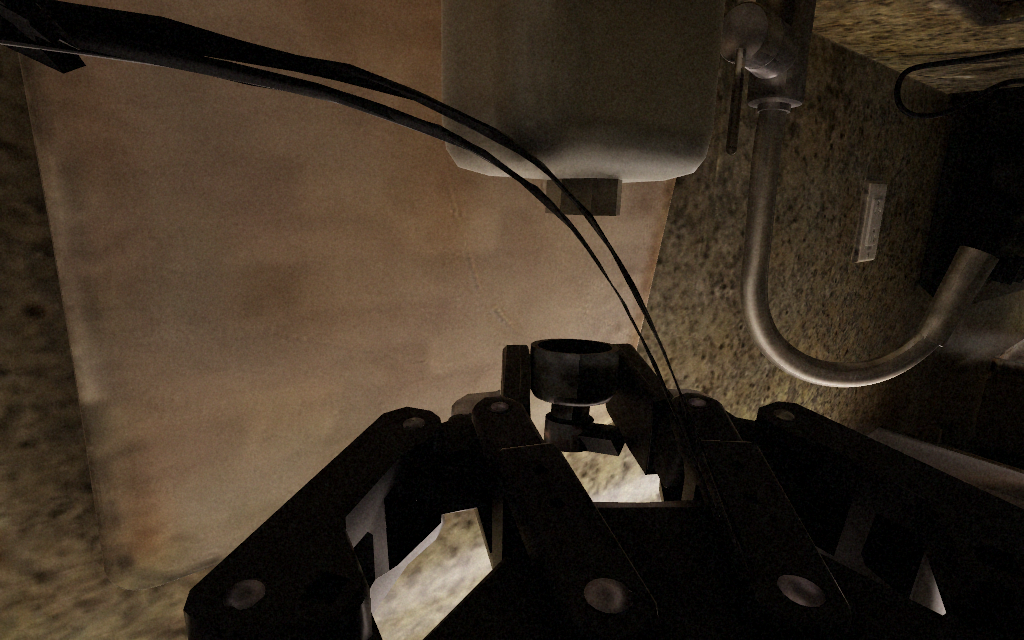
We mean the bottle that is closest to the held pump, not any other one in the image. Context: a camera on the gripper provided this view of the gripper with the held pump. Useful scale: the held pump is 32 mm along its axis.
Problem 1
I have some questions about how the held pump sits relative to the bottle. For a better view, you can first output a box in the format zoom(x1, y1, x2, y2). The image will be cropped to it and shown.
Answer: zoom(370, 130, 770, 530)
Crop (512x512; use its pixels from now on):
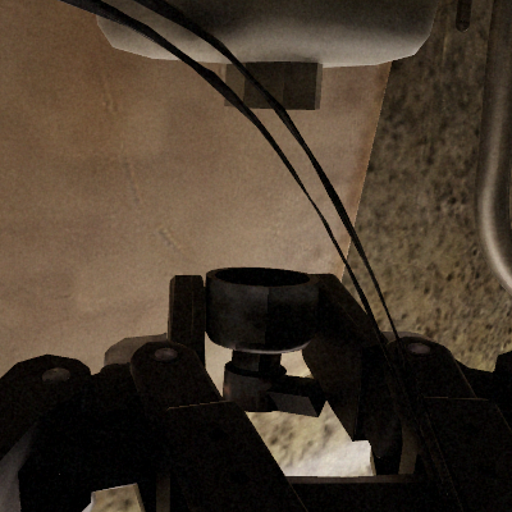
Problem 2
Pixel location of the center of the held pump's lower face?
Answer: [262, 274]
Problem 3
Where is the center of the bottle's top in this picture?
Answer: [272, 107]
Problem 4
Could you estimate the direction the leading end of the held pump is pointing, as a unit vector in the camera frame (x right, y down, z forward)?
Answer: [0.05, -0.98, -0.17]
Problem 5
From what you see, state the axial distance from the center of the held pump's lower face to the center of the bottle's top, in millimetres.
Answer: 37.0 mm
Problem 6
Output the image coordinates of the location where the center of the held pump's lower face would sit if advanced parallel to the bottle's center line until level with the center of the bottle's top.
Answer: [272, 107]
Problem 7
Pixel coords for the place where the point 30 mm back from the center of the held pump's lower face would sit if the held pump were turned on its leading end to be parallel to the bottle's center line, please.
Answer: [255, 397]
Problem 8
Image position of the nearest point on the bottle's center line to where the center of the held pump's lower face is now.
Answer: [262, 279]
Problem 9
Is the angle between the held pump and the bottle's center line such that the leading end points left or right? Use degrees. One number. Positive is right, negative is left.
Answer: 1
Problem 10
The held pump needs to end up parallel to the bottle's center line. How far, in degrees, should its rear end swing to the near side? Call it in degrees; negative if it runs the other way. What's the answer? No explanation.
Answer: -3
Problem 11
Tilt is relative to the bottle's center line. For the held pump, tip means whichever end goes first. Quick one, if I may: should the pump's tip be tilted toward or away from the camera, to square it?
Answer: Toward
